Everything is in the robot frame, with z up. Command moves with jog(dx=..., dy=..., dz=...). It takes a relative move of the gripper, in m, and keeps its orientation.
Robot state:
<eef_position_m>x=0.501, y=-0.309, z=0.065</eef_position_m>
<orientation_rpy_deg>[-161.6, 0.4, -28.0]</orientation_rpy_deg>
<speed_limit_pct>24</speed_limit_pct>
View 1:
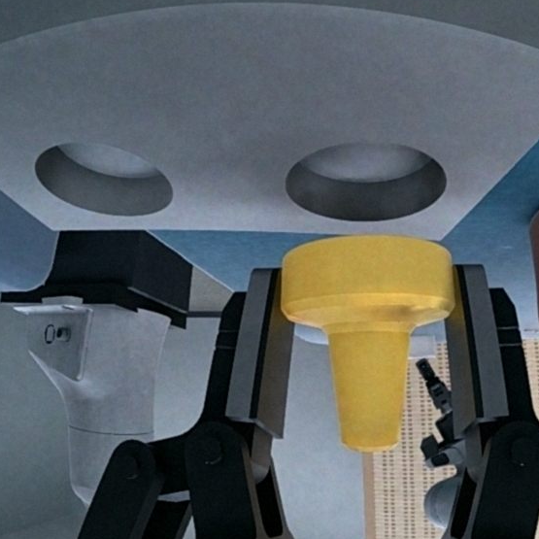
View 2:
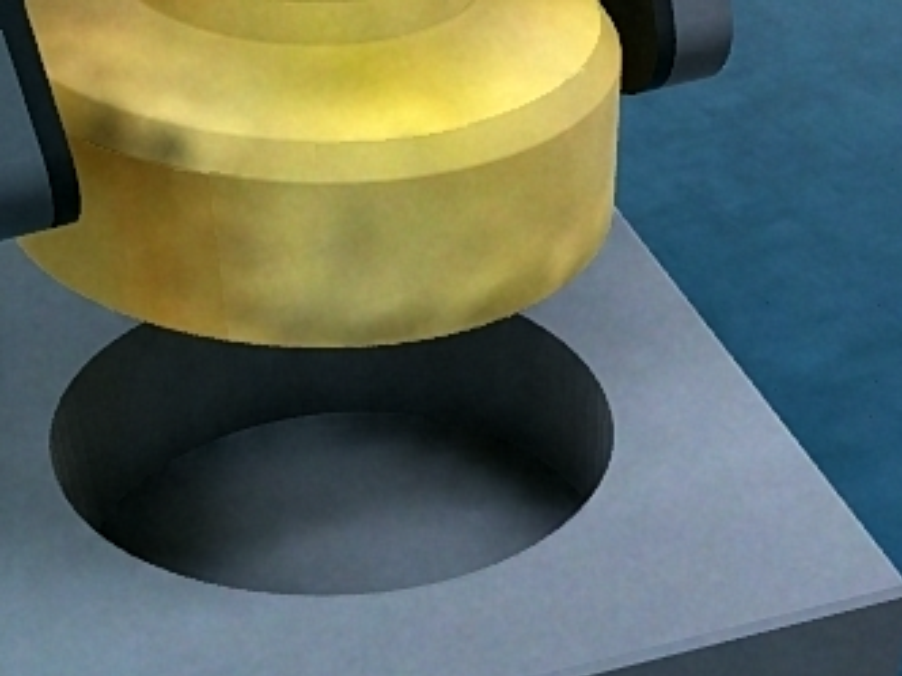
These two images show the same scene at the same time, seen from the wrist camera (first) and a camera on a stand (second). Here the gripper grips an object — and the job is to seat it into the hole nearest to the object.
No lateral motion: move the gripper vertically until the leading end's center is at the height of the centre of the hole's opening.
jog(dx=0.000, dy=0.000, dz=-0.020)
